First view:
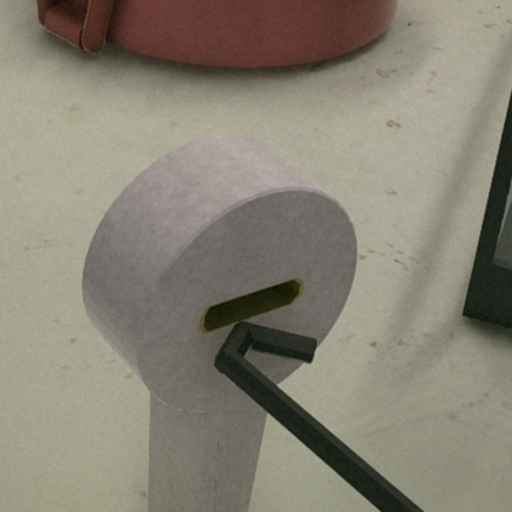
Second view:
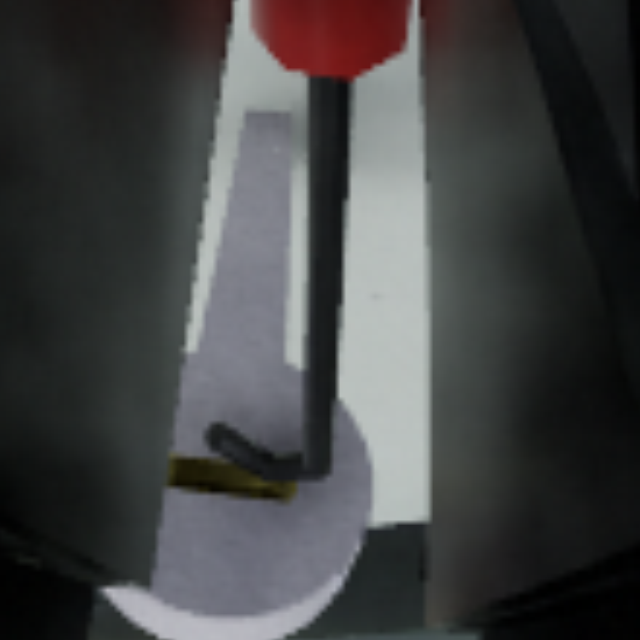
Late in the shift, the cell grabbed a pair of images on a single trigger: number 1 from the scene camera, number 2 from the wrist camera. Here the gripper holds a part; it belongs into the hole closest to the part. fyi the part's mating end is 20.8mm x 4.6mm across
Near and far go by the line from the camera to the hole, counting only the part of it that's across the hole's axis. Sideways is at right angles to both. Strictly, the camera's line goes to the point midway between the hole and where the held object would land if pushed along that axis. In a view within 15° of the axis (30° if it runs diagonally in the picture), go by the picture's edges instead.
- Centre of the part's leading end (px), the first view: (234, 328)
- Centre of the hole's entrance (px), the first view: (252, 304)
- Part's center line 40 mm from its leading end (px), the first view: (384, 454)
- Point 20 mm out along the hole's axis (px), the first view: (314, 364)
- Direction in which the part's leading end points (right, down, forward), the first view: [-0.63, -0.47, 0.62]
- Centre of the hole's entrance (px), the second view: (227, 478)
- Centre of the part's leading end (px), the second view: (271, 473)
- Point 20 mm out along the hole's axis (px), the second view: (234, 432)
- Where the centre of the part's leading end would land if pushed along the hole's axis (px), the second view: (269, 482)
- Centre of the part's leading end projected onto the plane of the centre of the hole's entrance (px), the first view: (221, 315)
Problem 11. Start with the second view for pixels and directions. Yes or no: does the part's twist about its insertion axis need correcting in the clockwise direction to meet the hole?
No
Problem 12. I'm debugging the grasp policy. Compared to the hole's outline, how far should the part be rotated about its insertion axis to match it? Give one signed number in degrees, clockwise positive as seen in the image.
-6°
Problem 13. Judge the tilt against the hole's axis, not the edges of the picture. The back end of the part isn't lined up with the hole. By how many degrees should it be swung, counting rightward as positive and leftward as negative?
+6°
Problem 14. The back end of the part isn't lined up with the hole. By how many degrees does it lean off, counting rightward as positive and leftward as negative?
-6°
